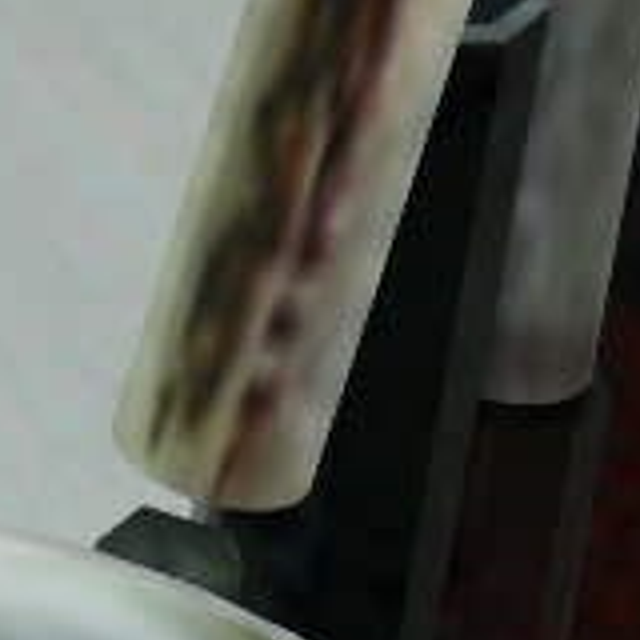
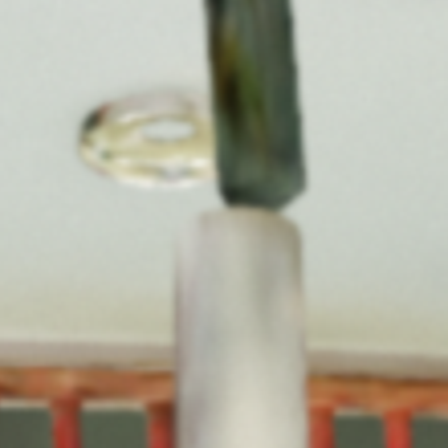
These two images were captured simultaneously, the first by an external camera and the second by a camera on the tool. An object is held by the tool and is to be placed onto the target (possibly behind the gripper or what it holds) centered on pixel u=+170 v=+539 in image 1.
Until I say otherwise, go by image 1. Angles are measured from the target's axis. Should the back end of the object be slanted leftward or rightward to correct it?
It should be slanted leftward.

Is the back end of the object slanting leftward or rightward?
It slants rightward.

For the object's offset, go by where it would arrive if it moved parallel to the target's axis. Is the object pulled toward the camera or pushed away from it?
pushed

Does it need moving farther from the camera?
No.

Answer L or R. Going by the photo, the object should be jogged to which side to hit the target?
L
